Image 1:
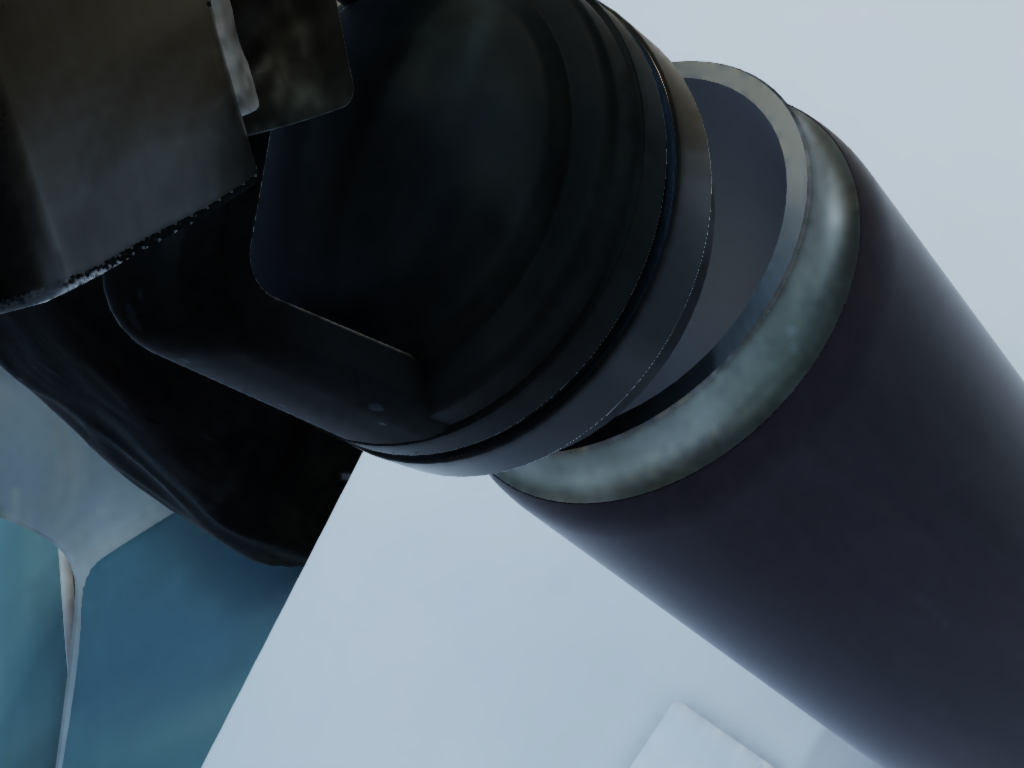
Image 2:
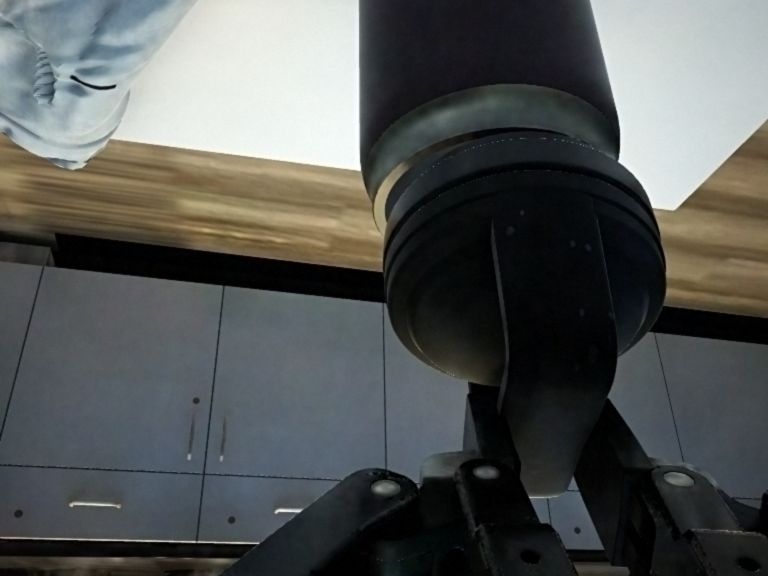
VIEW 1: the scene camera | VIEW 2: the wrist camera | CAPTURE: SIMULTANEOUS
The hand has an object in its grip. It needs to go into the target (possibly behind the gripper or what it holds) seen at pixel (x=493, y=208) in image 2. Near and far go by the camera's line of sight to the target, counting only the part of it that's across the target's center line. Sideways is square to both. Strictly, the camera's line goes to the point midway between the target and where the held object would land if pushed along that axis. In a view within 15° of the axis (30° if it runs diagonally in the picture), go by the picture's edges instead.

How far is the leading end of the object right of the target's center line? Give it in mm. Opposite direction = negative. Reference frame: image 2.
5.3

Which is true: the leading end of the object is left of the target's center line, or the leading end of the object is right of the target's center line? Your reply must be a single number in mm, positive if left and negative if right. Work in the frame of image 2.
-5.3

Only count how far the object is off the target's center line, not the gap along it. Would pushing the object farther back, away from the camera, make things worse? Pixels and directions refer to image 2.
No

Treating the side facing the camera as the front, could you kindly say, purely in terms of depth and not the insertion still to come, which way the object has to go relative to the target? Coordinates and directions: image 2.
Toward the back

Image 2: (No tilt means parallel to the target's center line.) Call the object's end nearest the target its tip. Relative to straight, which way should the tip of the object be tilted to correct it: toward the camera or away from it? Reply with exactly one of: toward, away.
toward
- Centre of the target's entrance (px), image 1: [598, 247]
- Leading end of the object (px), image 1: [524, 254]
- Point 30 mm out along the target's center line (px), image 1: [496, 146]
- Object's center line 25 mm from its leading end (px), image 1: [429, 200]
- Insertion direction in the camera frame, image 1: [0.57, 0.47, 0.68]
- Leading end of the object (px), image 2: [512, 227]
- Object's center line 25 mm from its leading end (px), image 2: [520, 289]
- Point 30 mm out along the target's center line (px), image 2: [502, 290]
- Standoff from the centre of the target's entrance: 13.4 mm
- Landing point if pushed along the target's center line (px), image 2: [508, 191]
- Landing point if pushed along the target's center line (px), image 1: [568, 296]

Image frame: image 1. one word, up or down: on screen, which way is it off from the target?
down
